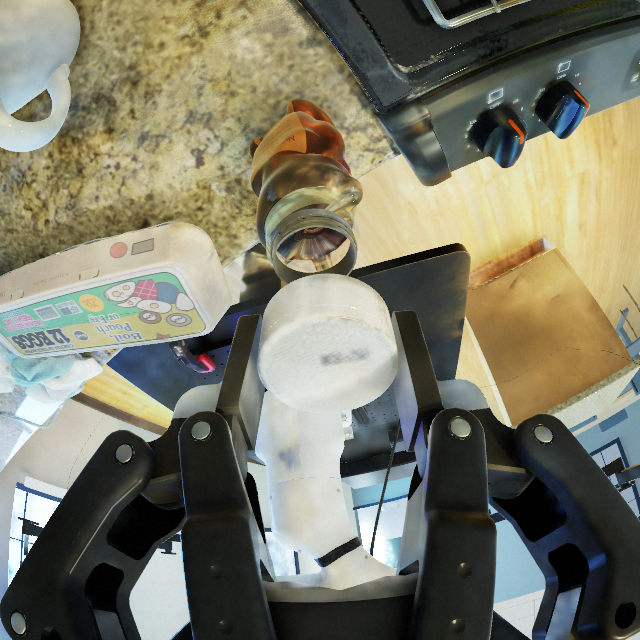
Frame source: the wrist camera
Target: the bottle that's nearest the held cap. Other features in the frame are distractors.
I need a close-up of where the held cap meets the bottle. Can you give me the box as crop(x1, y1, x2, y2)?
crop(170, 150, 460, 440)
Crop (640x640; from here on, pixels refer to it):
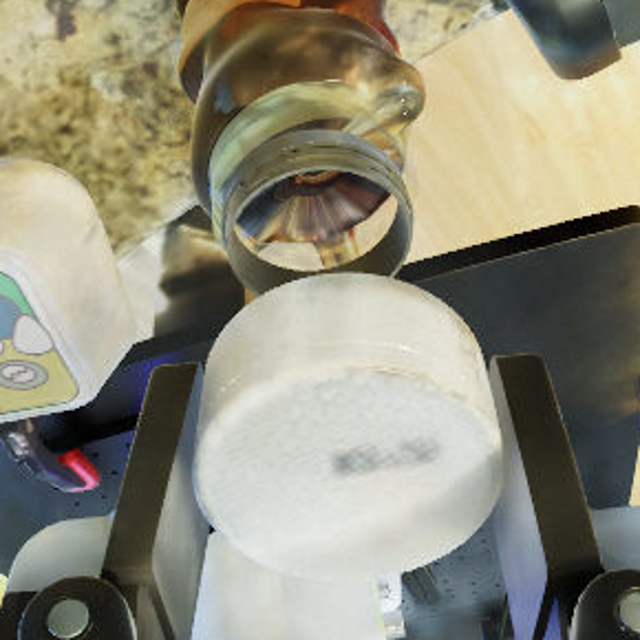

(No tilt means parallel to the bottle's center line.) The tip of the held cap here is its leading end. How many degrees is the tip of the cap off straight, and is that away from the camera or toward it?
13°, away from the camera

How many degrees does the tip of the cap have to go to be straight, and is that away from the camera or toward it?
13°, toward the camera

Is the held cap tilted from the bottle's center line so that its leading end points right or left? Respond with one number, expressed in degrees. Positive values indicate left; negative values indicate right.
-4

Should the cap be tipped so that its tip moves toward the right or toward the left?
Its tip should move toward the left.
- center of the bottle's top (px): (320, 243)
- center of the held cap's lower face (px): (345, 394)
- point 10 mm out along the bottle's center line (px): (326, 282)
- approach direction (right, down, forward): [-0.11, -0.77, 0.63]
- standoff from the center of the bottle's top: 33.5 mm
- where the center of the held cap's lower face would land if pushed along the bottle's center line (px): (320, 244)
